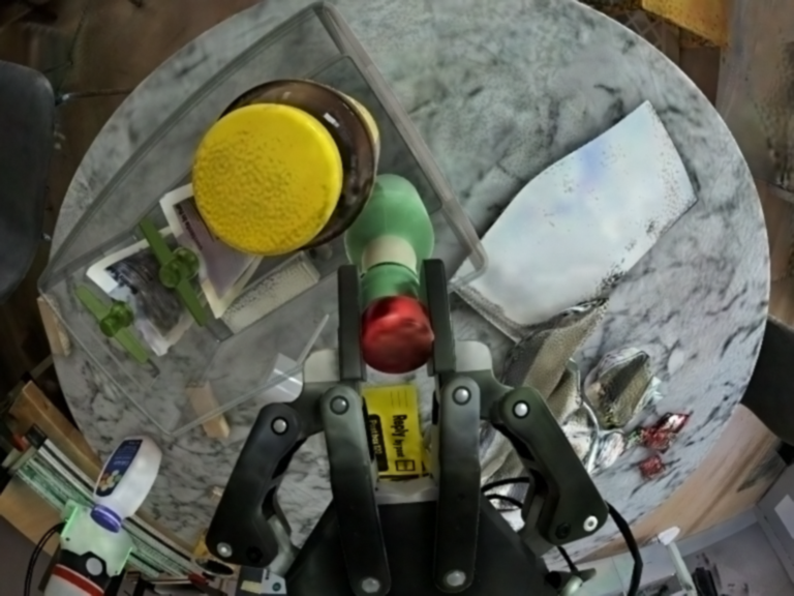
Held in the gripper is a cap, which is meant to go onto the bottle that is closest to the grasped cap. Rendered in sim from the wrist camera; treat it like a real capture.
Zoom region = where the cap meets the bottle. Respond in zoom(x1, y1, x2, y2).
zoom(330, 250, 460, 380)
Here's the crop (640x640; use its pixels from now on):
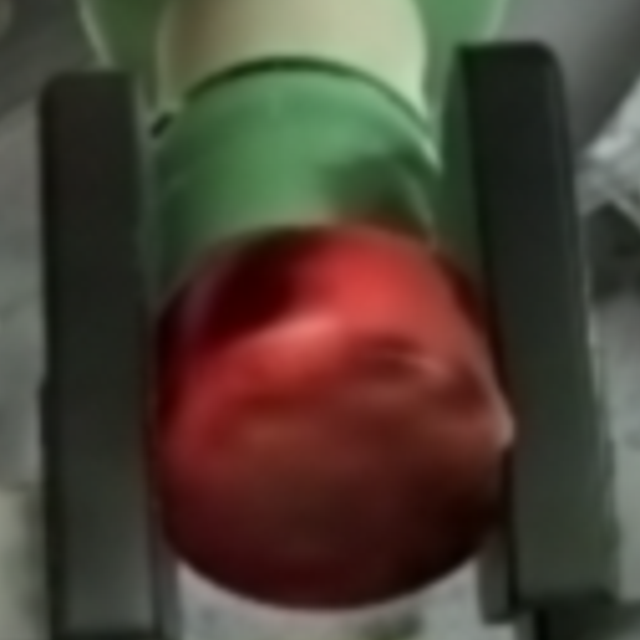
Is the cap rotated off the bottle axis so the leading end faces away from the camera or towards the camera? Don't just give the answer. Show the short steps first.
If it were straight, the cap would be seen about 31° from end-on
It's seen about 41° from end-on
Its rear end leans 41 - 31 = 10° away from the camera, so its leading end points towards the camera
So: Towards
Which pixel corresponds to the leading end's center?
[322, 360]
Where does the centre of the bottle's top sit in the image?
[293, 362]
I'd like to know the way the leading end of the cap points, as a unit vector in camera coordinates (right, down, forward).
[-0.04, -0.61, 0.79]
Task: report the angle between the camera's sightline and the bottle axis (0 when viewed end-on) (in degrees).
31
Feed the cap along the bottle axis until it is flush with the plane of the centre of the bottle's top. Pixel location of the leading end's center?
[321, 339]
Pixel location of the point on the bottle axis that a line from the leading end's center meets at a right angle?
[294, 383]
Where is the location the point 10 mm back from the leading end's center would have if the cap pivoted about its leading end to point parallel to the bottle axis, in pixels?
[326, 442]
